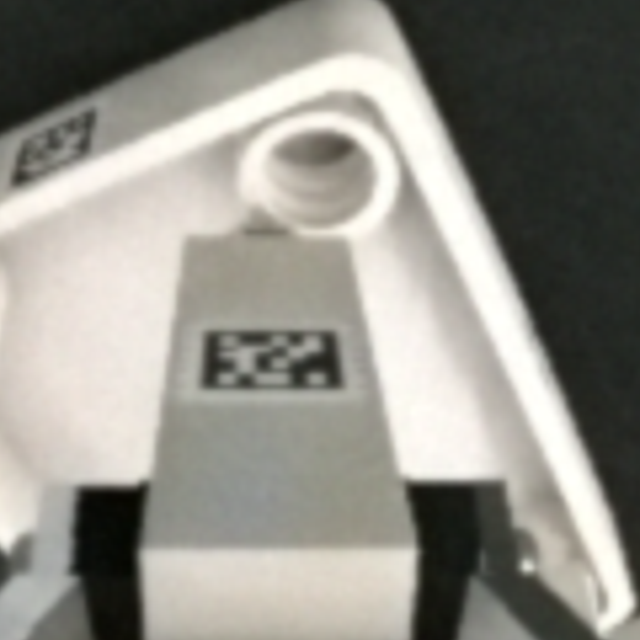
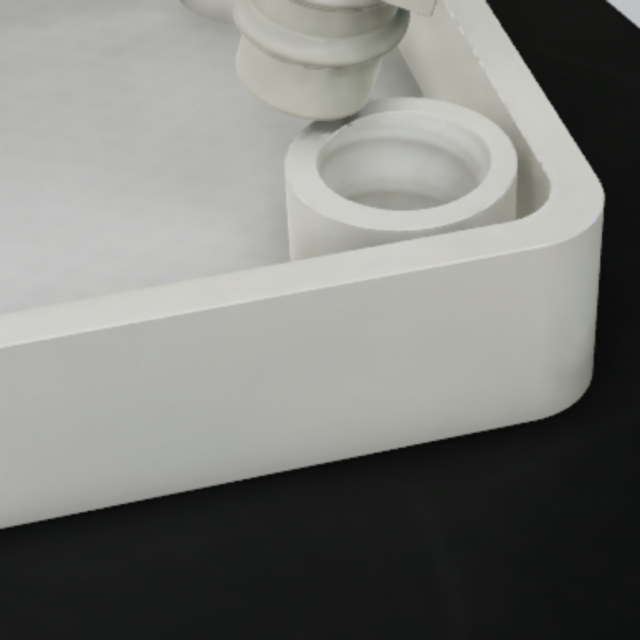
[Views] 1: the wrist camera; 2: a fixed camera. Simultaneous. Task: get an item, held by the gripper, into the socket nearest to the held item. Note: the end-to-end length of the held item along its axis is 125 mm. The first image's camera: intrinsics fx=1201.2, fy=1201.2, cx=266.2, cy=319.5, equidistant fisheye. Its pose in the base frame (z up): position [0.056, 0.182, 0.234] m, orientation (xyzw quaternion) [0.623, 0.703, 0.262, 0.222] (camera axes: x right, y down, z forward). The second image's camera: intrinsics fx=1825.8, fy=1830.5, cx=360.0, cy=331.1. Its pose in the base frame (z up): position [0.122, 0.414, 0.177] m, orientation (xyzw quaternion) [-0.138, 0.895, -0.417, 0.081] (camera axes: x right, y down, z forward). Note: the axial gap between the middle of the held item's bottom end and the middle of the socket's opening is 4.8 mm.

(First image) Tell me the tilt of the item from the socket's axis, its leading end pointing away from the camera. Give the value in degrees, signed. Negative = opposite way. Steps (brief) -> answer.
If it were straight, the item would be seen about 37° from end-on
It's seen about 21° from end-on
Its rear end leans 37 - 21 = 16° toward the camera, so its leading end points away from the camera
So: 16

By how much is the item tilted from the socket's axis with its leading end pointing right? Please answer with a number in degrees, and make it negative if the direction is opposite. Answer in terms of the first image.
-1

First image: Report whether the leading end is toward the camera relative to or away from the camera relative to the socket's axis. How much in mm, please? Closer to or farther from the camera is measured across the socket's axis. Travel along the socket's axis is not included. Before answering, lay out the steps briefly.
The first image: leading end at (264, 261), socket at (317, 180)
The second image: leading end at (302, 80), socket at (403, 159)
Let g be the gap along the axis, d the offset away from the first image's camera, and s the offset to the right in the first image
s ≈ -11.6 mm
In the first image it looks 15.7 mm out along the axis: 0.55 g + 0.83 d + 0.04 s = 15.7
In the second image it looks 11.7 mm out along the axis: 0.83 g + 0.07 d - 0.56 s = 11.7
Solving: g = 4.9 mm, d = 16.2 mm
So: 16.2 mm away

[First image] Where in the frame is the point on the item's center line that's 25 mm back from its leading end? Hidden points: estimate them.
(266, 309)

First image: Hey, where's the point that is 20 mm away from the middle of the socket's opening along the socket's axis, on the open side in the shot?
(322, 239)

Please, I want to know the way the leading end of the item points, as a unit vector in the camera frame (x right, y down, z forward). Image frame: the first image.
[-0.01, -0.40, 0.92]

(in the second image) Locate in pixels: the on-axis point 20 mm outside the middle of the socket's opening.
(401, 35)

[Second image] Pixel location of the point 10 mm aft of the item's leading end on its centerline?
(318, 23)

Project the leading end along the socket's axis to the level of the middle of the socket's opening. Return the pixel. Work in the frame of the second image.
(303, 108)

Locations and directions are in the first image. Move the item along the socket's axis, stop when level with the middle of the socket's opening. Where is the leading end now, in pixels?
(264, 247)
